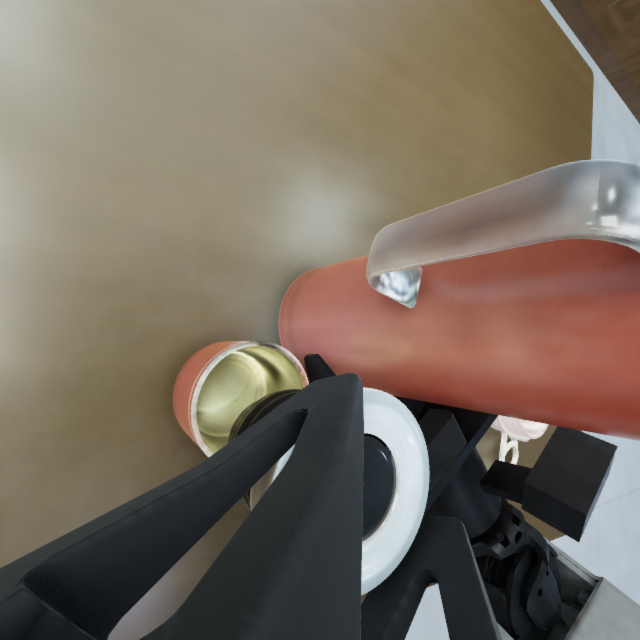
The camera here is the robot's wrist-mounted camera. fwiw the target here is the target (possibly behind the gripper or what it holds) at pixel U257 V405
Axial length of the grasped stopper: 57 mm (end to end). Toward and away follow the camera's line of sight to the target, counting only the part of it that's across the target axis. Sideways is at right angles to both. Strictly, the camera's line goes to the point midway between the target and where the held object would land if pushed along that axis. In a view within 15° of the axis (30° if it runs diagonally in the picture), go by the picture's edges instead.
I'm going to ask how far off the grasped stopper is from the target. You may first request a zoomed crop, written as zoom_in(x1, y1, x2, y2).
zoom_in(100, 280, 460, 640)
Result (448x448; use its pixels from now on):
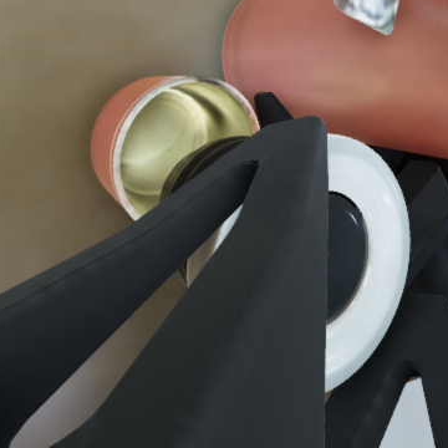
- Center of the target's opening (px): (195, 155)
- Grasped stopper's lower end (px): (208, 198)
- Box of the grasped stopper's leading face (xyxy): [157, 145, 252, 253]
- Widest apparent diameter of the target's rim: 154 px
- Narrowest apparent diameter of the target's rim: 132 px
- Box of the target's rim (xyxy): [120, 81, 258, 230]
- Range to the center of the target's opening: 18.6 cm
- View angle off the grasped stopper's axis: 29 degrees
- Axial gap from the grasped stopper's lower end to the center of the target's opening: 40 mm
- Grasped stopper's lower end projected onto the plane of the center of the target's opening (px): (162, 172)

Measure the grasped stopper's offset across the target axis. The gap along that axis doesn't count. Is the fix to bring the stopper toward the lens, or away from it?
Away from the lens, 9 mm.

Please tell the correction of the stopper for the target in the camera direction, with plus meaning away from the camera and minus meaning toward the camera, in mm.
+9 mm

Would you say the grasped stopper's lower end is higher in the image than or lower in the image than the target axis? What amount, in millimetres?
11 mm lower

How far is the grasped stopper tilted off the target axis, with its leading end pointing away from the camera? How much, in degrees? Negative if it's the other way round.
1

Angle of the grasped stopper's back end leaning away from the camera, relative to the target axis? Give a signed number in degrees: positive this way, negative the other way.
-1
